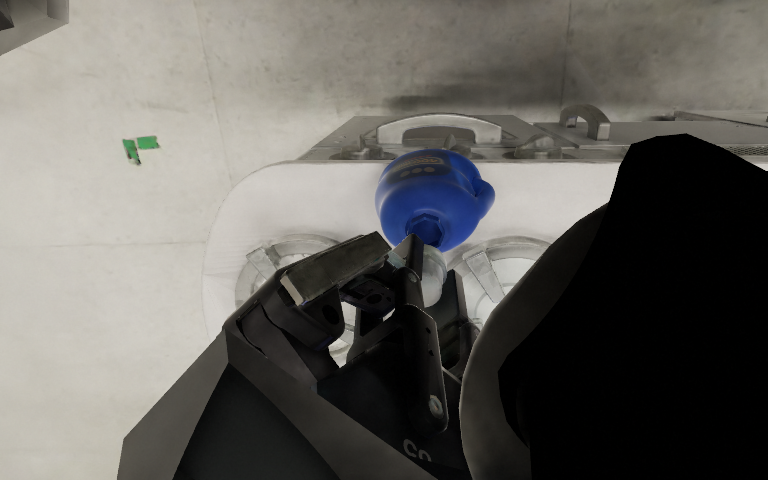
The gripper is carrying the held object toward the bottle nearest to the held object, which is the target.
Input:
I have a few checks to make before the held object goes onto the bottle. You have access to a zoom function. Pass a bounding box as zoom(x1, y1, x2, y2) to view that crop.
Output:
zoom(350, 190, 490, 330)
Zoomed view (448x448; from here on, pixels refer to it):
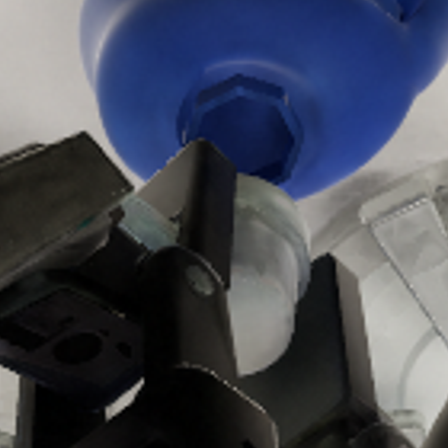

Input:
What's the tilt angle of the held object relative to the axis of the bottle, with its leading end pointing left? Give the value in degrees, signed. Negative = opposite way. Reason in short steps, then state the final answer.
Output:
Leading end at [231, 237]
10 mm back along its center line: [230, 273]
If it were straight, that would be at [231, 266]
The difference has a component of 1.4 px left
At about 6.59 px/mm, that's 1.4 / 6.59 = 0.2 mm
Its back end leans asin(0.2 / 10) = 1° that way, so its leading end points right
So: -1

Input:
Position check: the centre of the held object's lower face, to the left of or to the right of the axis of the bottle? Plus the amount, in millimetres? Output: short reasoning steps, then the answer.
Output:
Leading end at [231, 237], bottle at [243, 144]
Gap along the axis ≈ 10.7 mm
Pushed straight on, it lands at [231, 210]
Its miss has a component of 12.9 px left
Scale that way ≈ 6.1 px/mm
Offset = 12.9 / 6.1 = 2.1 mm
So: left, 2.1 mm

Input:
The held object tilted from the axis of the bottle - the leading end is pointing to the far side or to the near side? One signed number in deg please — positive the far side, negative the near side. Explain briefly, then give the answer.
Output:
If it were straight, the held object would be seen about 26° from end-on
It's seen about 33° from end-on
Its back end leans 33 - 26 = 7° to the far side, so its leading end points to the near side
So: -7

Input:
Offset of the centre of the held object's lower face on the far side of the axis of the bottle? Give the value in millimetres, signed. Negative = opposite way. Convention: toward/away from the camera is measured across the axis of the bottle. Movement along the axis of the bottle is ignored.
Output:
11.7

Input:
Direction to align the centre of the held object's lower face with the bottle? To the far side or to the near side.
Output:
near side
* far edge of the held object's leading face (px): [232, 301]
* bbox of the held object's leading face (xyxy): [154, 171, 309, 301]
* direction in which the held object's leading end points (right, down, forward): [0.10, -0.50, 0.86]
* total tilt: 8°
